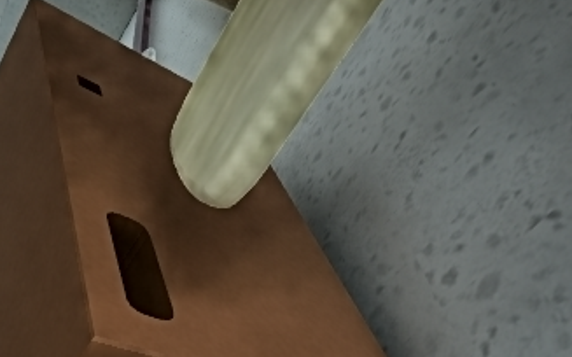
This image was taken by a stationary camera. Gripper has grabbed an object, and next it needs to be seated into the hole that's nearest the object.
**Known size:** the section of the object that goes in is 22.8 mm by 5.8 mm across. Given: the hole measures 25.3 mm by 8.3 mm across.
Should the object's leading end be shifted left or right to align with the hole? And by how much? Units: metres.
0.000 m
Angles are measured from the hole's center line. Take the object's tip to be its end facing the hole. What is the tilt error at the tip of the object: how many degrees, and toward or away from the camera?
2° toward the camera
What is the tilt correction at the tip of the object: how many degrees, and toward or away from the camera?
2° away from the camera
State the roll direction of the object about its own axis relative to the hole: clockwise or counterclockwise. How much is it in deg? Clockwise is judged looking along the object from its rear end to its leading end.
counterclockwise, 2°
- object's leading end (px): (190,184)
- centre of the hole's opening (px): (138,262)
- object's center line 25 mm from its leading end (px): (289,29)
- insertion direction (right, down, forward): [-0.55, 0.70, 0.46]
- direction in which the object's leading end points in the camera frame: [-0.53, 0.73, 0.42]
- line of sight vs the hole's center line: 61°
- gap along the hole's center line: 0.016 m
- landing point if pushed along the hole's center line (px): (135,263)
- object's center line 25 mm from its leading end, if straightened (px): (293,33)
